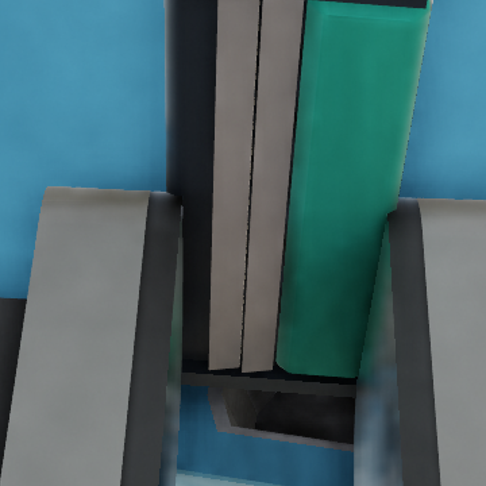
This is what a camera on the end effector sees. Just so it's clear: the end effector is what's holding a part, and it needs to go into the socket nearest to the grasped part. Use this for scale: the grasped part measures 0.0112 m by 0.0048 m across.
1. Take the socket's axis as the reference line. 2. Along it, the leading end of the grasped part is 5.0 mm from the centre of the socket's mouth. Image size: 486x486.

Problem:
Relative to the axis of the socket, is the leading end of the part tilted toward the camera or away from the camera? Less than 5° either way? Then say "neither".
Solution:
Toward

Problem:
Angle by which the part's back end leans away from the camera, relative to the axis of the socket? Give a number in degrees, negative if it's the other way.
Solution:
8

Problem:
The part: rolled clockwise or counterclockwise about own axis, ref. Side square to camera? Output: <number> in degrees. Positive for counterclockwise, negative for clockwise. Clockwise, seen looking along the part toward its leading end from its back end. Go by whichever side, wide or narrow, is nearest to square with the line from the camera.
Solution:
0

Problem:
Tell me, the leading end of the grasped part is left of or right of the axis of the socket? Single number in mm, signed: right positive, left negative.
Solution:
-2.9

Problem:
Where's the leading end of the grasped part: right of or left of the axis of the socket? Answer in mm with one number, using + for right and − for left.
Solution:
-2.9

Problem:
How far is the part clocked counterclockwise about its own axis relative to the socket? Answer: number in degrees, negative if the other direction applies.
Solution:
7

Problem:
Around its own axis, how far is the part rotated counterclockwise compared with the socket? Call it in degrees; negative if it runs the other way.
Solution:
7

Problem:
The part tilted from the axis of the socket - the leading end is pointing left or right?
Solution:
Left

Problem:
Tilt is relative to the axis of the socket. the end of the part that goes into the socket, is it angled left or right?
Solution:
left

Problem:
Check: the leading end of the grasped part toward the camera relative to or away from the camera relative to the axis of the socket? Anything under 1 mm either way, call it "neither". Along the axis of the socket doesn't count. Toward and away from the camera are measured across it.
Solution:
Away

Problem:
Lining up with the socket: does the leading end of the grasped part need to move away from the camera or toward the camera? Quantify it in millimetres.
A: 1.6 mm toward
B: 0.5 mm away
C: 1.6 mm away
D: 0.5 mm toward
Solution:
A
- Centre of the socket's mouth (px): (333, 386)
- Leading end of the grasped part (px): (268, 355)
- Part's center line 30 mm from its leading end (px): (293, 50)
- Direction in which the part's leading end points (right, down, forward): [-0.05, 0.55, 0.83]
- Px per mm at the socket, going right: 17.0
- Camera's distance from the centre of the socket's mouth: 11.9 cm
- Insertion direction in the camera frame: [0.09, 0.38, 0.92]
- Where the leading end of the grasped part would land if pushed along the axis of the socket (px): (277, 378)
